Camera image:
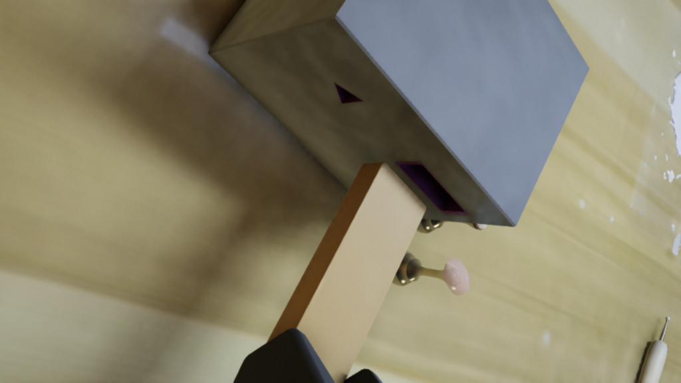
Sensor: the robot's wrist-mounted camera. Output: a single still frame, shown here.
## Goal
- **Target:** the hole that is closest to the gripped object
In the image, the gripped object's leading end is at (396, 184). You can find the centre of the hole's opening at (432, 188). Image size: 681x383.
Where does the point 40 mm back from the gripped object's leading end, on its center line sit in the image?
(325, 325)
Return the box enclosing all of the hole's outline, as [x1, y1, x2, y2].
[398, 164, 465, 212]
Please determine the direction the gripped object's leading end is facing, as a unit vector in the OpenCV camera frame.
[0.44, -0.80, 0.40]
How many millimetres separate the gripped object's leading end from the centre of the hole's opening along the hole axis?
6.1 mm
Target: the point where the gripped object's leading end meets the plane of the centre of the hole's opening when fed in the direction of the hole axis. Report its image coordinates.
(406, 165)
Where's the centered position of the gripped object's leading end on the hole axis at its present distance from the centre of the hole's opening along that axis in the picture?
(421, 207)
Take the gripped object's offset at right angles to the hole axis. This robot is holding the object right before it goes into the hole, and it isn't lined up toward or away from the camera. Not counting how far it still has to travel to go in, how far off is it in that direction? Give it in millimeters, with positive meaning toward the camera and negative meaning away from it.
+5.1 mm
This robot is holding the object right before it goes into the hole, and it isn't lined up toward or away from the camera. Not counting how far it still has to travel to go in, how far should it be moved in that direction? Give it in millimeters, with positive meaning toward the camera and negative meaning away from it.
-5.1 mm
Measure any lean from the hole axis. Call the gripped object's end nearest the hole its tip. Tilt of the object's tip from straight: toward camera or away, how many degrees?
Away, 3.3°
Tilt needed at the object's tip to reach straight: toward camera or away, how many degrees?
Toward, 3.3°
